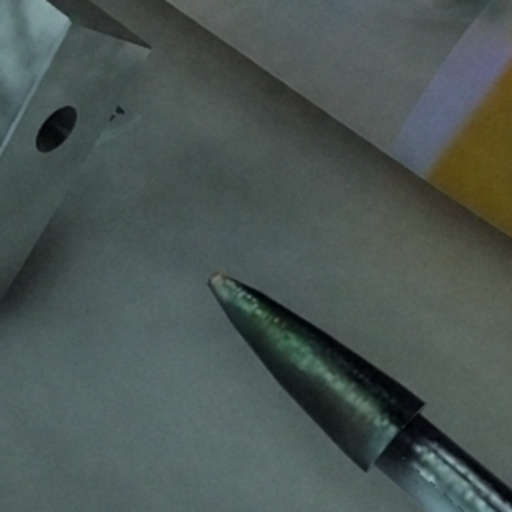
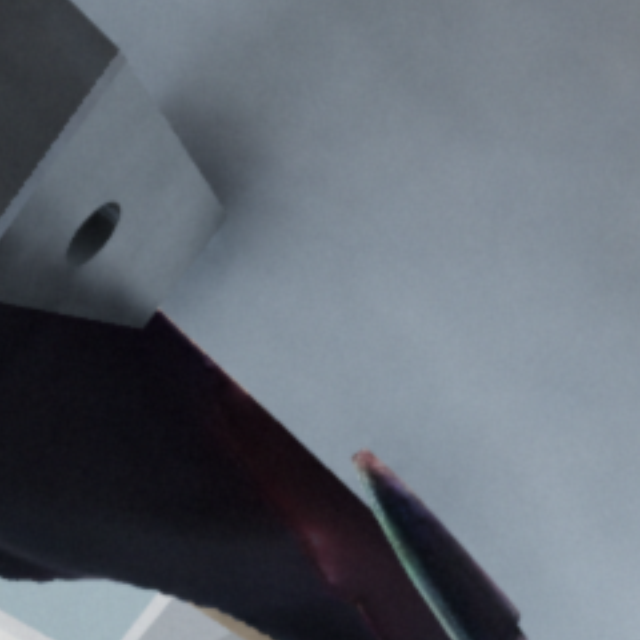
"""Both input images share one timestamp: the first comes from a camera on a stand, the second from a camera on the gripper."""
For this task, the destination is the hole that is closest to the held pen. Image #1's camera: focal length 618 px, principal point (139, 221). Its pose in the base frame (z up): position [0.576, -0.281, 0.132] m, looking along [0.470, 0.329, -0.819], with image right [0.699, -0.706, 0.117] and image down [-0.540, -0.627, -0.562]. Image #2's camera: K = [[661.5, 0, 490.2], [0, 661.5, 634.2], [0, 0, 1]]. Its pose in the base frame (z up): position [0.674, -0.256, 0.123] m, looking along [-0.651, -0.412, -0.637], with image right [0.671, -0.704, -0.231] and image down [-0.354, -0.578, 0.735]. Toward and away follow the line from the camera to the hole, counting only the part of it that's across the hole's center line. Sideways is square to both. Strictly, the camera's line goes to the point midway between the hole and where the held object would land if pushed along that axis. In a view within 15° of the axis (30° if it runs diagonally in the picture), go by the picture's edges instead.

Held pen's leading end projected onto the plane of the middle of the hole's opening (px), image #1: (55, 139)
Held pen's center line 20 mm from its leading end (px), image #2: (453, 580)
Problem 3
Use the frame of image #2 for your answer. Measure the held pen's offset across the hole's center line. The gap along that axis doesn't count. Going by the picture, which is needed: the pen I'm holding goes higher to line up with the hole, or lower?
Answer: lower
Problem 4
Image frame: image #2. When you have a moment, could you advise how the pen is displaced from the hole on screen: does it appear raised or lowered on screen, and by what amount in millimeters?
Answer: Raised, 1.1 mm
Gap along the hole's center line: 32.5 mm
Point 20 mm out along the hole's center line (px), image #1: (150, 212)
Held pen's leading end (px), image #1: (213, 278)
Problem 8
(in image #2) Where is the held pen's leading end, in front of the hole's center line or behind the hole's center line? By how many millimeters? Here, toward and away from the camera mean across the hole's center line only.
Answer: 1.6 mm behind
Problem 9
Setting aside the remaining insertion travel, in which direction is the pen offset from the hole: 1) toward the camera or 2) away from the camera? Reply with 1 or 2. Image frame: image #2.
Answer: 2
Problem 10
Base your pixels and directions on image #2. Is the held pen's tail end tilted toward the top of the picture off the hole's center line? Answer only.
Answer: No
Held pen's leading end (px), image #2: (357, 452)
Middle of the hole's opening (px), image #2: (93, 235)
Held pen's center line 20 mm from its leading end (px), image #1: (331, 379)
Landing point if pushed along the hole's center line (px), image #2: (104, 230)
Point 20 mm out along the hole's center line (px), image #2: (264, 383)
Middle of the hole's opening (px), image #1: (56, 129)
